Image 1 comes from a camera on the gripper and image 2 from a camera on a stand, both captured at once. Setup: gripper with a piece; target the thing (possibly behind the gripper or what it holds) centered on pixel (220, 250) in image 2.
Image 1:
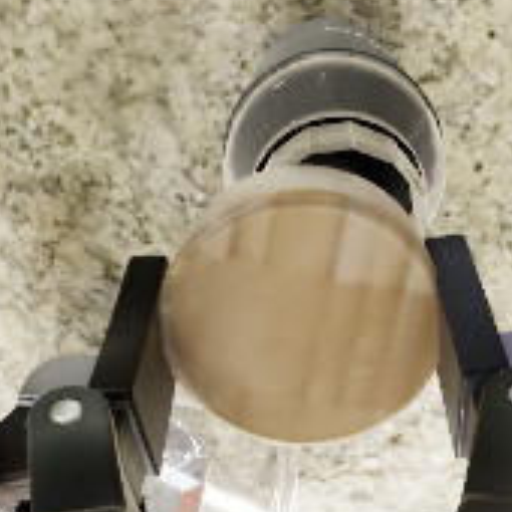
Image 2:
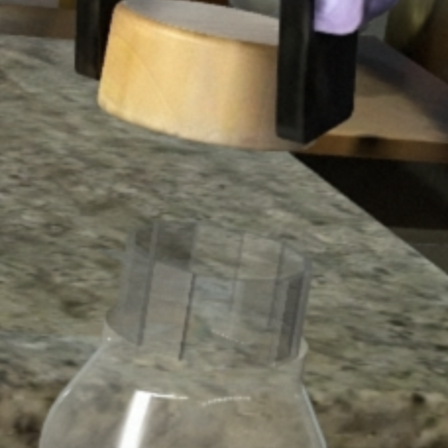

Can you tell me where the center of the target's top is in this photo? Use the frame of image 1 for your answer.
(341, 229)
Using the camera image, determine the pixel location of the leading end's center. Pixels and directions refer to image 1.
(304, 284)
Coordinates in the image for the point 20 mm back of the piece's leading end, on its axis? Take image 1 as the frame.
(302, 325)
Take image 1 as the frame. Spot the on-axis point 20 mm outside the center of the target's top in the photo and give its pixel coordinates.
(345, 262)
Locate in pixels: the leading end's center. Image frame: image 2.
(206, 122)
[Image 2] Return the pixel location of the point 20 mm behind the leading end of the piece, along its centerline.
(222, 35)
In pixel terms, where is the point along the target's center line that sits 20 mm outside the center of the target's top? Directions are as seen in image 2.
(234, 165)
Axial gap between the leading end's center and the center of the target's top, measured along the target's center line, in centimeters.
2.77 cm
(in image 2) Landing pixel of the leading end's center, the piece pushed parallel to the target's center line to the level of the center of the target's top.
(186, 240)
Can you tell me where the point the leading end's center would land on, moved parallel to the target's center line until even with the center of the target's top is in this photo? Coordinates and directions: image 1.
(305, 235)
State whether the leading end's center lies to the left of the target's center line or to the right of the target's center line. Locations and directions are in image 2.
left
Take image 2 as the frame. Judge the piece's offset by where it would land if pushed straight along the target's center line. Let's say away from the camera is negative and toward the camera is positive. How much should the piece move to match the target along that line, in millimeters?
+3.7 mm
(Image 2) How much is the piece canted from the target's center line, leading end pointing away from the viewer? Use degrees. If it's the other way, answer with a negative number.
-3
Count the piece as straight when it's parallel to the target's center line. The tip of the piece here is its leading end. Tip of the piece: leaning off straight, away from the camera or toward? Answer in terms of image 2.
Toward
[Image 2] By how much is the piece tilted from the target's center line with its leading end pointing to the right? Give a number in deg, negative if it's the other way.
-2
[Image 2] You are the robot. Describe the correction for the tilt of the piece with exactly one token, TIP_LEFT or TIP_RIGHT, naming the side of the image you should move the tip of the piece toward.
TIP_RIGHT
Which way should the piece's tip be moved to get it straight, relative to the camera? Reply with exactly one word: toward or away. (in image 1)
toward
